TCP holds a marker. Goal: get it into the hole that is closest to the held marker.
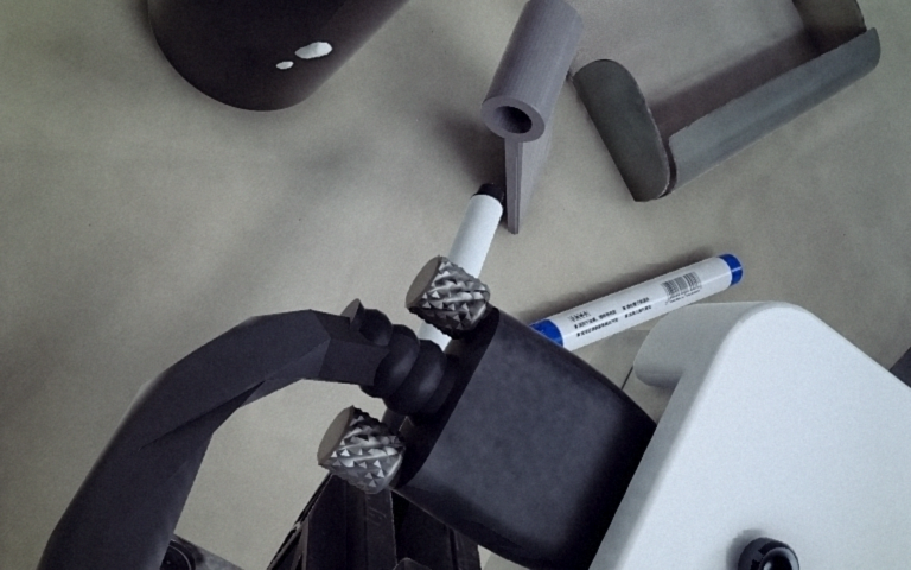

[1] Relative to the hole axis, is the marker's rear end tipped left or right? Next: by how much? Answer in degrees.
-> 0°
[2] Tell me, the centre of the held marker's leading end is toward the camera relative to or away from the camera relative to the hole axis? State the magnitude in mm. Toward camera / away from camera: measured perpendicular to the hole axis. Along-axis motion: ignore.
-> toward, 6.9 mm
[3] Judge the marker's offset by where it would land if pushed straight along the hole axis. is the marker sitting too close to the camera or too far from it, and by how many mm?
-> too close to the camera, 6.9 mm
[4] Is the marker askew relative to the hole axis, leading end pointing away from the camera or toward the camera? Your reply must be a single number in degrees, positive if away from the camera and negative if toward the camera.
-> +9
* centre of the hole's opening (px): [512, 120]
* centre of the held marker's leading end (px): [491, 191]
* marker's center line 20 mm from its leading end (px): [470, 247]
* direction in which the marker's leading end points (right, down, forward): [0.30, -0.77, 0.56]
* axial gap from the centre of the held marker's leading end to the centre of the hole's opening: 29.6 mm
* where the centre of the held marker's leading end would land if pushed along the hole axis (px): [524, 109]
